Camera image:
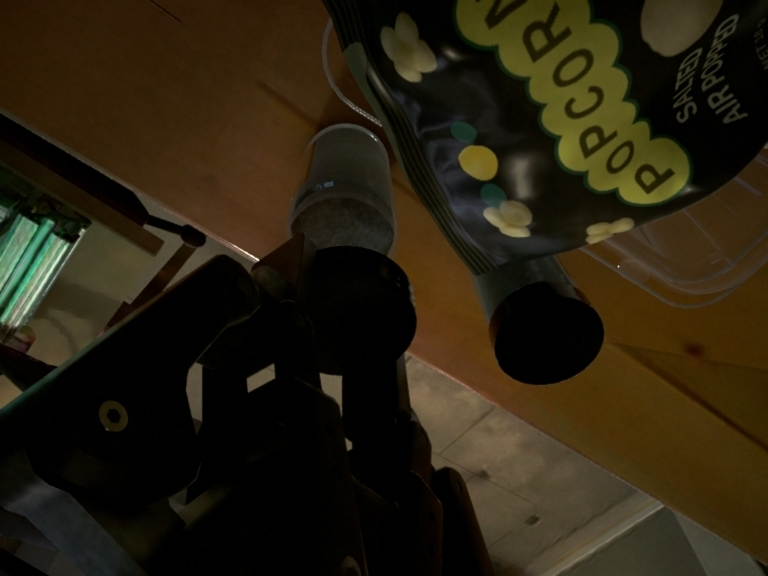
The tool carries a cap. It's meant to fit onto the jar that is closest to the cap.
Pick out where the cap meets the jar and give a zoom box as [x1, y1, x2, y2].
[180, 160, 480, 460]
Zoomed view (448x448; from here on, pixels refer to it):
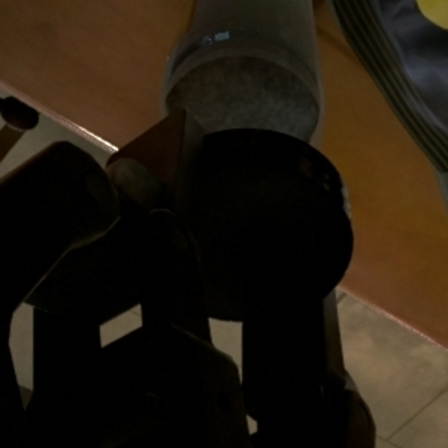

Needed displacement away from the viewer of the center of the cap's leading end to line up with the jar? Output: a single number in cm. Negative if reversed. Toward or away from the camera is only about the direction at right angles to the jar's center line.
-0.68

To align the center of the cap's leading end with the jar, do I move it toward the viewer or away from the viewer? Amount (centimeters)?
0.68 cm toward

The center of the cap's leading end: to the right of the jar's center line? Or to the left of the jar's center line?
right

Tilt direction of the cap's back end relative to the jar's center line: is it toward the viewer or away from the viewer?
away

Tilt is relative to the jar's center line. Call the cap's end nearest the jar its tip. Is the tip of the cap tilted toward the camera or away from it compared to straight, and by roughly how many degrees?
Toward the camera, 7°

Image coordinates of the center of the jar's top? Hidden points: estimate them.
[242, 116]

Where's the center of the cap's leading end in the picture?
[247, 211]

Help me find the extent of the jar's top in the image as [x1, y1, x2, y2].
[169, 48, 314, 179]

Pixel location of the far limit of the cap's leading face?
[243, 283]

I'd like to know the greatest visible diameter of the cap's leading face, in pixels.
204

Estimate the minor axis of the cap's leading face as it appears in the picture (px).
156

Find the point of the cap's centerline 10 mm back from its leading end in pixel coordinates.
[247, 242]

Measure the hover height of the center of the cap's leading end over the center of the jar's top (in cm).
3.24

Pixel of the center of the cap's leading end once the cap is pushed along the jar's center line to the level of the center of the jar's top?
[250, 141]
